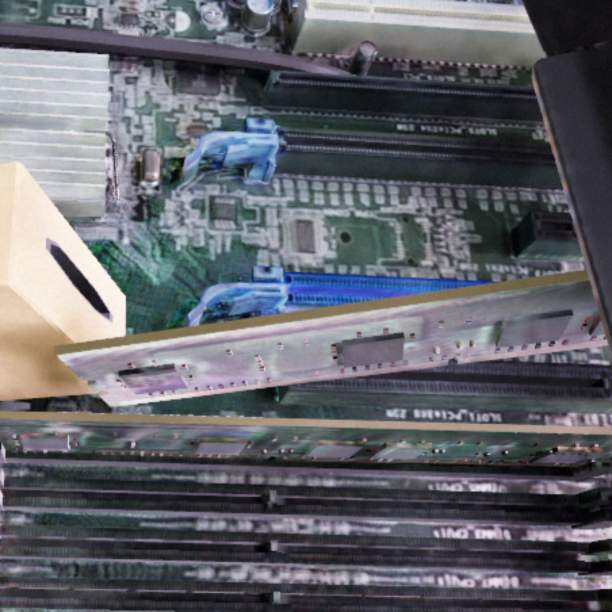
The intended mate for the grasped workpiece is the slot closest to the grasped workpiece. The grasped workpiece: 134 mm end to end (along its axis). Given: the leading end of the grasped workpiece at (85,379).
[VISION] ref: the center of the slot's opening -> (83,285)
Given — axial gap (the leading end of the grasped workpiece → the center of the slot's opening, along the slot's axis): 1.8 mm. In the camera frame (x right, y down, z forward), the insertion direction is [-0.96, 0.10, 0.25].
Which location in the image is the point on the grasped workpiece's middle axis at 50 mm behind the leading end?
(387,339)

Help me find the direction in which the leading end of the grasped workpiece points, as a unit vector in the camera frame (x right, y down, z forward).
[-0.97, 0.15, 0.20]

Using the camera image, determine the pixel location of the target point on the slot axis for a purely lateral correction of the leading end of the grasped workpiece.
(92,284)

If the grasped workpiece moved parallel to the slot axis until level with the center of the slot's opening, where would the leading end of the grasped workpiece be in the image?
(75,380)

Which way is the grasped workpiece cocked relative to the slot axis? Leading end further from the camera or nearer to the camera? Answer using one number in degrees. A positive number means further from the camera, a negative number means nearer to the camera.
-3

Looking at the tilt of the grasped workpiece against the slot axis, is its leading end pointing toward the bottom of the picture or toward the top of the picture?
down

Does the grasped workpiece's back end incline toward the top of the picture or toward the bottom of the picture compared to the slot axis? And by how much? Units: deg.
up, 3°

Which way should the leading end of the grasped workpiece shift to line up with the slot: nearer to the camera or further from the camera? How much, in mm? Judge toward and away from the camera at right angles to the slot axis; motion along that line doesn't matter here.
further, 9 mm
